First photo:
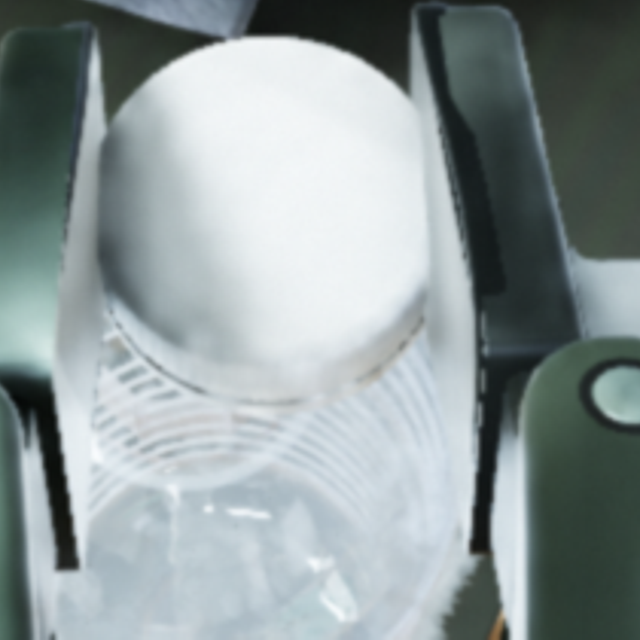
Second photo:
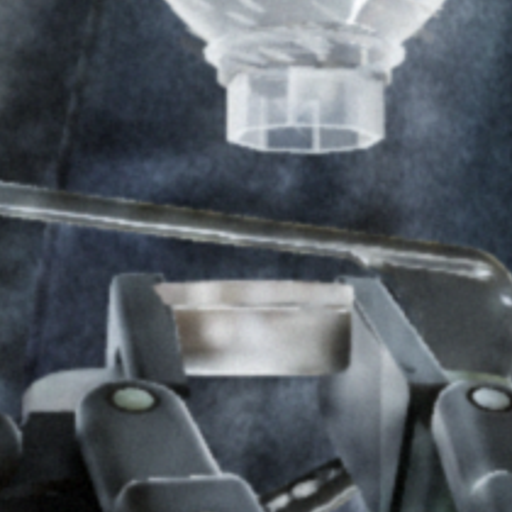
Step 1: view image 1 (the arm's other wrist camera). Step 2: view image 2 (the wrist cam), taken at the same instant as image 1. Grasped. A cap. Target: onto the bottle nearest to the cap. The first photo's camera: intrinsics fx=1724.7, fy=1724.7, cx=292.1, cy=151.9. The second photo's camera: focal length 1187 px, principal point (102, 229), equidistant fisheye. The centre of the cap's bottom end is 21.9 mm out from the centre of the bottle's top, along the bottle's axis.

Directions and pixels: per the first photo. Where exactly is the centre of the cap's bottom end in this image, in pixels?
(270, 248)

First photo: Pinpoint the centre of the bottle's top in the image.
(180, 302)

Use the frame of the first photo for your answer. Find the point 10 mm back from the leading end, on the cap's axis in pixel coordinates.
(267, 200)

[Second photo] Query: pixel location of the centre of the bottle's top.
(304, 139)

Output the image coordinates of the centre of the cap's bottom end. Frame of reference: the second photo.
(251, 287)

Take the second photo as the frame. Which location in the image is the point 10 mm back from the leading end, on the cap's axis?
(251, 359)

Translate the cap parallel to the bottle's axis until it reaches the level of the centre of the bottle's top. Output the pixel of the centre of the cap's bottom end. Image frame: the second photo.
(253, 131)

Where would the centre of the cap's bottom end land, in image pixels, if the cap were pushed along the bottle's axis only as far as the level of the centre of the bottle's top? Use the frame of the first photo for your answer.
(269, 336)

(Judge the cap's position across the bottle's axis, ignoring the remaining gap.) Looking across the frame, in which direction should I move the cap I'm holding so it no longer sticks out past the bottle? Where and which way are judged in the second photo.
To the right.

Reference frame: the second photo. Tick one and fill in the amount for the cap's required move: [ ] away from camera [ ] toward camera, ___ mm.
Away from camera, 5.3 mm

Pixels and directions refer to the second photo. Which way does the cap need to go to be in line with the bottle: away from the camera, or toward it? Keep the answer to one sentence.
It needs to go away from the camera.

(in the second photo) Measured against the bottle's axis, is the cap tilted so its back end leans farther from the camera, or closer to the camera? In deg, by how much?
0°

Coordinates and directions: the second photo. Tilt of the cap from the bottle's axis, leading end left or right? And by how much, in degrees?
Left, 1°
